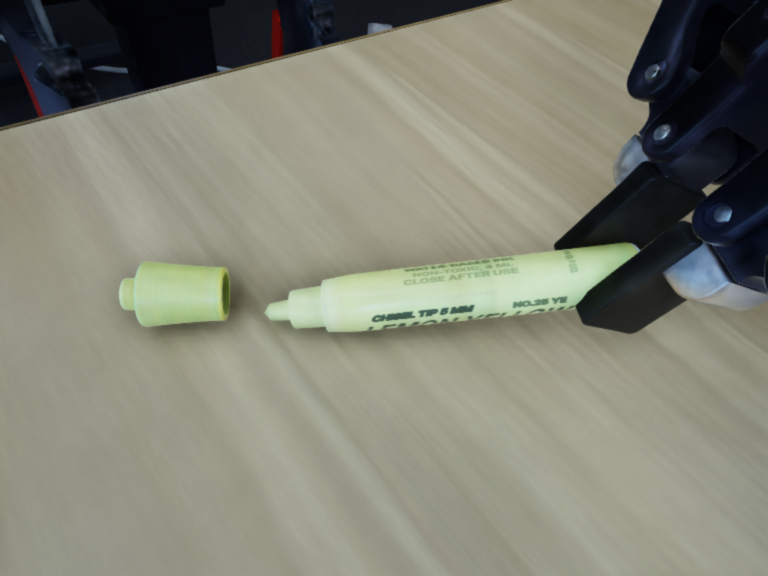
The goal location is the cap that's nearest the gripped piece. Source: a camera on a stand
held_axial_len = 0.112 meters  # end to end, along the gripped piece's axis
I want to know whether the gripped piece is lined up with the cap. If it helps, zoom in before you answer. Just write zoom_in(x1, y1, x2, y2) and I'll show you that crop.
zoom_in(150, 190, 350, 390)
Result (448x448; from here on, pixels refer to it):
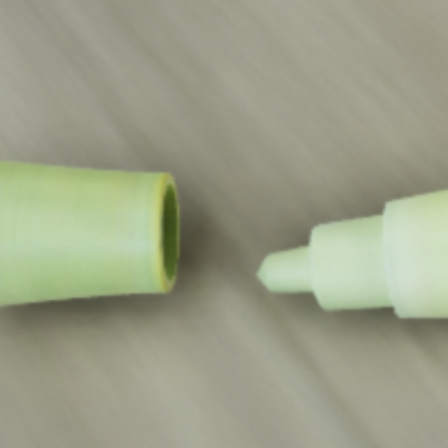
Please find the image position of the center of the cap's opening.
(170,232)
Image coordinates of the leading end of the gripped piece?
(256,274)
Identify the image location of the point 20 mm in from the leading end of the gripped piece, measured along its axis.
(400,258)
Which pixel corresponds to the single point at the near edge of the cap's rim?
(161,231)
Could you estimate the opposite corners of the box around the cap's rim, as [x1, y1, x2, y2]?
[161, 183, 177, 281]
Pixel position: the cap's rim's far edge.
(177,233)
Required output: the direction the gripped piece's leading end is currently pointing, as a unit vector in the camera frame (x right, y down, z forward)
[-0.99, 0.11, 0.03]
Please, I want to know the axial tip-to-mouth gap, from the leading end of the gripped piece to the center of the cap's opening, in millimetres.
10.7 mm
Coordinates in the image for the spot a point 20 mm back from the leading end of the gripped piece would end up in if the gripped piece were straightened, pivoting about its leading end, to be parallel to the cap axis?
(403,273)
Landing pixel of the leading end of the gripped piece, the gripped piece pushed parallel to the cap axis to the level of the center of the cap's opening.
(175,275)
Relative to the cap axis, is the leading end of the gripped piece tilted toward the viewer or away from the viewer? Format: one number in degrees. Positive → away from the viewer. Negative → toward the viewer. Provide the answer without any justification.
12
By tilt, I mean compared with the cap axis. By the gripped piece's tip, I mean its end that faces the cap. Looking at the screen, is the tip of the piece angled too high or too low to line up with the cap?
Too low
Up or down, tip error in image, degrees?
Down 6°
